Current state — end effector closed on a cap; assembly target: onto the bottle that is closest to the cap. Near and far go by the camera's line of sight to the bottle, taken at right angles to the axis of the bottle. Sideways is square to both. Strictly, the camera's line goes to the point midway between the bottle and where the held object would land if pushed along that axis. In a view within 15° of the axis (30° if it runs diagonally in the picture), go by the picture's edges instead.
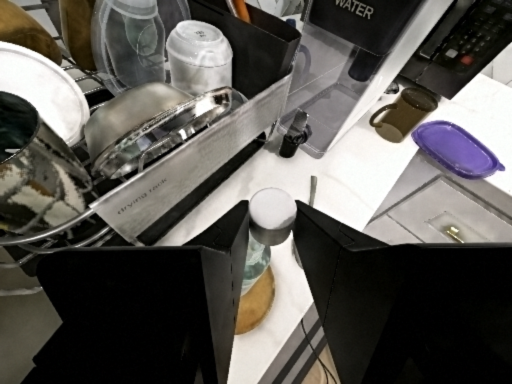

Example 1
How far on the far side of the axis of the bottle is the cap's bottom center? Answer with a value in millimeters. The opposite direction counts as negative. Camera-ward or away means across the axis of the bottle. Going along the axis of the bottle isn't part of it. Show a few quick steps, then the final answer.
Bottom at (270, 225), bottle at (252, 239)
Gap along the axis ≈ 16.7 mm
Pushed straight on, it lands at (264, 236)
Its miss has a component of 7.6 px further from the camera
Scale that way ≈ 1.55 px/mm
Offset = 7.6 / 1.55 = 4.9 mm
Answer: 4.9
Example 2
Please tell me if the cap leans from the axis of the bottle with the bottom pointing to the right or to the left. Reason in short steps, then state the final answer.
Bottom at (270, 225)
20 mm back along its center line: (272, 207)
If it were straight, that would be at (279, 208)
The difference has a component of 6.5 px to the left
At about 2.19 px/mm, that's 6.5 / 2.19 = 3.0 mm
Its rear end leans asin(3.0 / 20) = 9° that way, so its bottom points to the right
Answer: Right
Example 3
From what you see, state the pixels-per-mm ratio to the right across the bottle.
1.7
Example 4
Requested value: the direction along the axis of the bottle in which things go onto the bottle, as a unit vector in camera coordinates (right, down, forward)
[-0.16, 0.54, 0.83]
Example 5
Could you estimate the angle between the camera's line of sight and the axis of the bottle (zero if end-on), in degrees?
21 degrees
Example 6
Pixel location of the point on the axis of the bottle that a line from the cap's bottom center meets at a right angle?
(257, 228)
